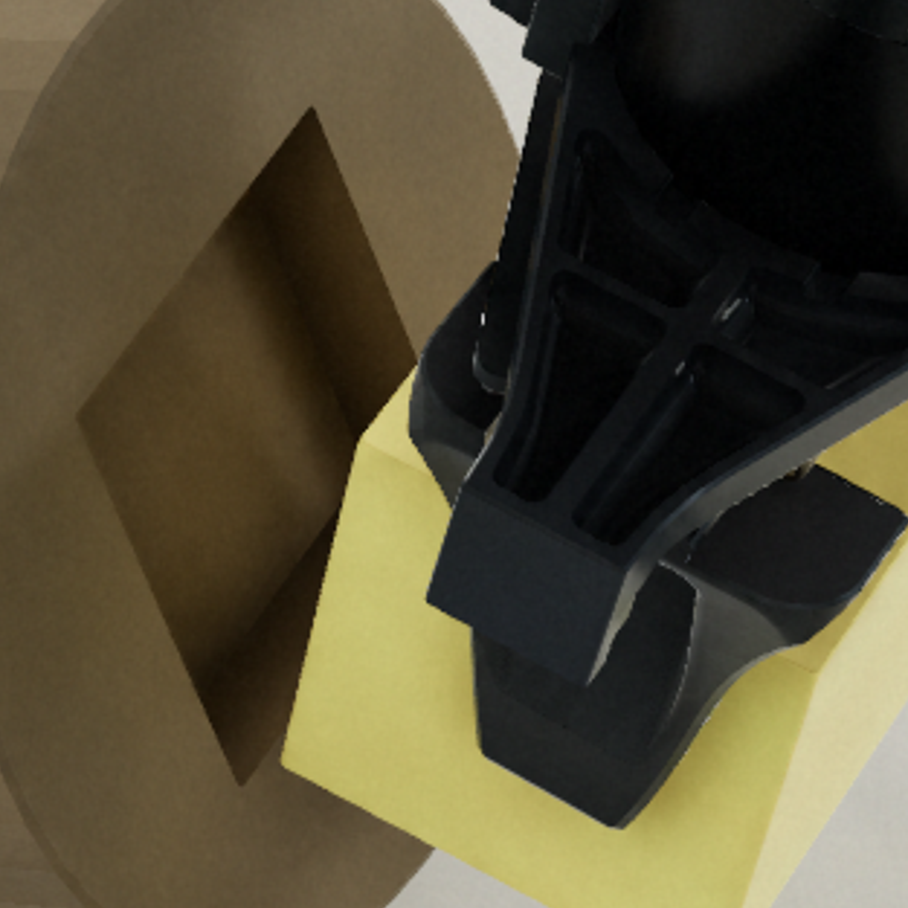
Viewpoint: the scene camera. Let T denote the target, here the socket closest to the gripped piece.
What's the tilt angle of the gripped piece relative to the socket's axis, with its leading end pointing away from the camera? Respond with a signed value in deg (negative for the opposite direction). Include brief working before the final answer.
If it were straight, the gripped piece would be seen about 57° from end-on
It's seen about 78° from end-on
Its tail end leans 78 - 57 = 21° away from the camera, so its leading end points toward the camera
So: -21
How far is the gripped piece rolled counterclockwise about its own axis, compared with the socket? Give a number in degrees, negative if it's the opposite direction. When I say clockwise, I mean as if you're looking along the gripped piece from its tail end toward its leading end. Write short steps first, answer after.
Across its leading end, its midline runs from (315, 607) to (539, 310)
Matched to the socket, that would run from (313, 616) to (542, 301)
So it's rolled about 3° clockwise
So: -3
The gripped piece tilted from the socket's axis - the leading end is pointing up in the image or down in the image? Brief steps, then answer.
Leading end at (430, 455)
50 mm back along its center line: (794, 638)
If it were straight, that would be at (784, 476)
The difference has a component of 163.1 px down in the image
At about 8.41 px/mm, that's 163.1 / 8.41 = 19.4 mm
Its tail end leans asin(19.4 / 50) = 23° that way, so its leading end points up in the image
So: Up
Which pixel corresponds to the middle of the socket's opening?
(276, 446)
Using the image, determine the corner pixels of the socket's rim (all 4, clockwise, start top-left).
(312, 103), (464, 474), (240, 791), (73, 415)
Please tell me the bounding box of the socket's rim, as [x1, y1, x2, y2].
[73, 103, 464, 791]
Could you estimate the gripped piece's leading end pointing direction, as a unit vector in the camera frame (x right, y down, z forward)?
[-0.87, -0.44, 0.21]
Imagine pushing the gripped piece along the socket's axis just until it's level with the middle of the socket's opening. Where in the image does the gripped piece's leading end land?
(277, 446)
